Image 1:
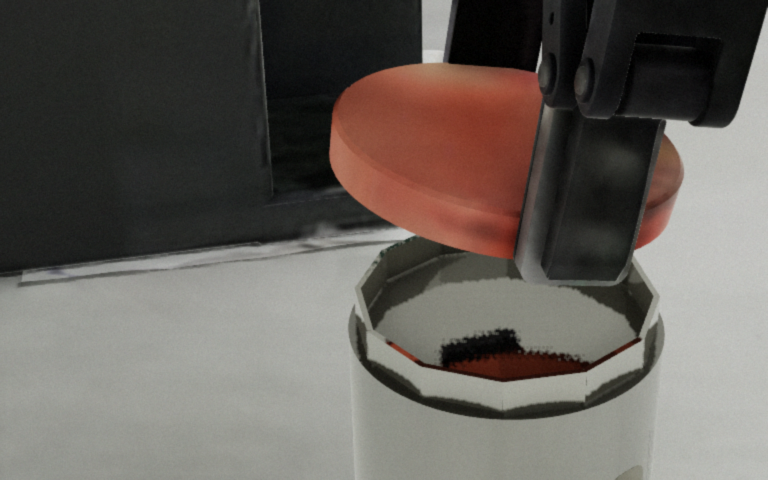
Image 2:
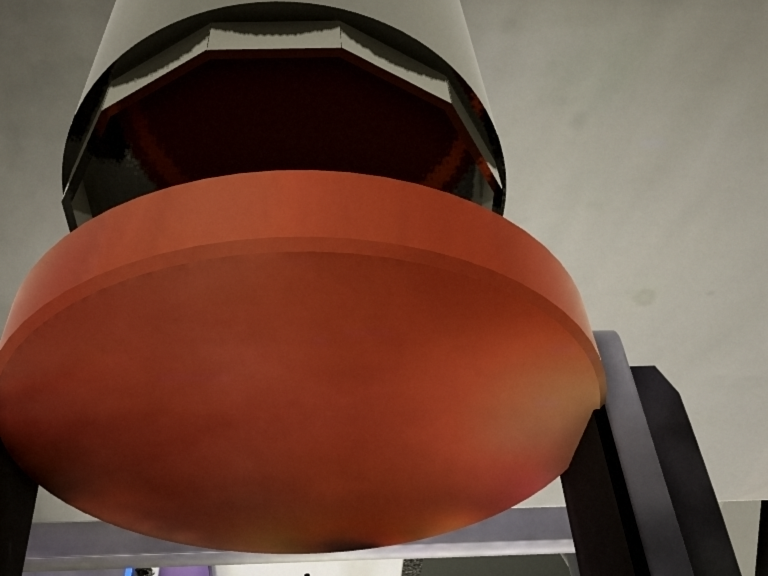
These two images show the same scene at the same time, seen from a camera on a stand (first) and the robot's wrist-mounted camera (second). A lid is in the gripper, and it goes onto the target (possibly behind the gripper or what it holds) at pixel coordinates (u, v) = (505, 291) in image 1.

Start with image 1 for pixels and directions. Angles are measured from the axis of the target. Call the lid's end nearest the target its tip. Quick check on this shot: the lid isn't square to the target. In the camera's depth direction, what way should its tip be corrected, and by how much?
Away from the camera, 2°
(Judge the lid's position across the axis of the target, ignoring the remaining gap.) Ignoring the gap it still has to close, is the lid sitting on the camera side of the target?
No
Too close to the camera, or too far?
Too far.
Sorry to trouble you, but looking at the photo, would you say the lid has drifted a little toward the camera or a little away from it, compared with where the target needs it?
away
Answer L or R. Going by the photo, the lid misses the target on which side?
L
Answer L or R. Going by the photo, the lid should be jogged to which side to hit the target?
R
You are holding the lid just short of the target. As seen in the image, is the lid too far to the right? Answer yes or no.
No
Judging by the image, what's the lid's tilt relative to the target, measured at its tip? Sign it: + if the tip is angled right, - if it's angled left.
-9°
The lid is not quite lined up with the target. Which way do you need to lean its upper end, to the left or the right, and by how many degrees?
To the left, 9°
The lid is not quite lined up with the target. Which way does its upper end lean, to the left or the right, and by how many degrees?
To the right, 9°
